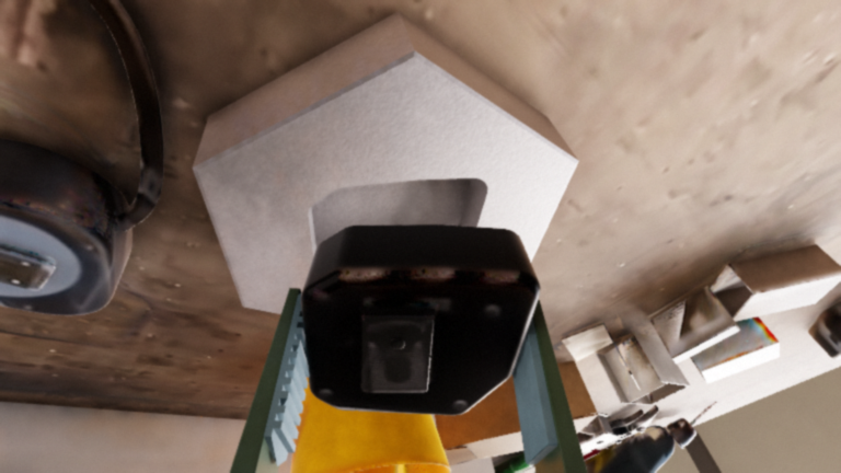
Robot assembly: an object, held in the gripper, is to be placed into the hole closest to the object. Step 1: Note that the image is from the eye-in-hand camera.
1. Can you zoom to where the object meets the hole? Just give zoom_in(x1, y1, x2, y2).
zoom_in(230, 20, 600, 390)
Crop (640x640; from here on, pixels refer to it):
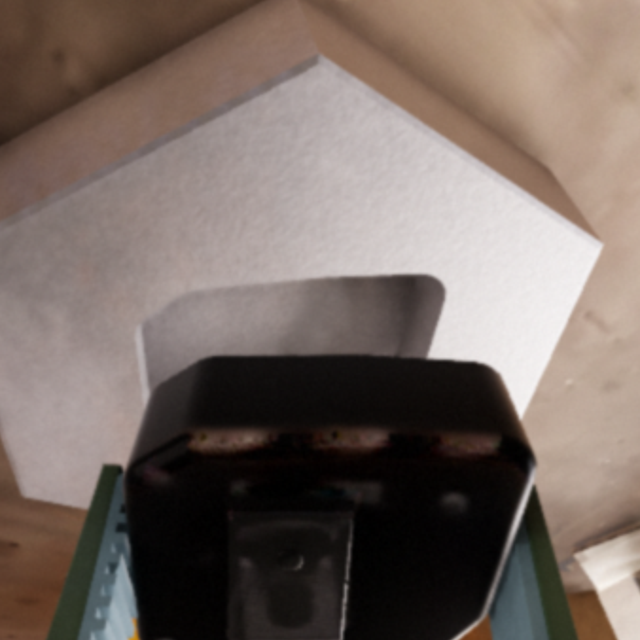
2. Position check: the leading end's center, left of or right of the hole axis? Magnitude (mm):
right, 2.6 mm
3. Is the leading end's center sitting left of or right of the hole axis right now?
right
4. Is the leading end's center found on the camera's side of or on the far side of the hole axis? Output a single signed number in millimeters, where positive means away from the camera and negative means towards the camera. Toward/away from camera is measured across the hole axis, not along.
-5.4
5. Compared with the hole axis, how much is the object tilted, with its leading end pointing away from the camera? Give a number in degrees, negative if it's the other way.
14.6
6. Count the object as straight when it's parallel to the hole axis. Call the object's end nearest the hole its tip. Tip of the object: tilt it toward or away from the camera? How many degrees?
Toward, 14.6°
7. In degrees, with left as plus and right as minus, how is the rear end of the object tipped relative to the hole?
+7.6°
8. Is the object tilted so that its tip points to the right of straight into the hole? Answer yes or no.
yes
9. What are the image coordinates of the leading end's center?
(316,478)
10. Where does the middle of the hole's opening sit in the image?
(287,383)
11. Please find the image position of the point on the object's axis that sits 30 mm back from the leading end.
(316,584)
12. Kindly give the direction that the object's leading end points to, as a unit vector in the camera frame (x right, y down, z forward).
[-0.01, -0.55, 0.83]
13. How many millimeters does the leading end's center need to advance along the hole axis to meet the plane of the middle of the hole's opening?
34.9 mm
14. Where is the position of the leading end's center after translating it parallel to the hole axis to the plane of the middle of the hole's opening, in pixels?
(295,367)
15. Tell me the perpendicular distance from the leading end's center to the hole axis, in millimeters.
5.9 mm
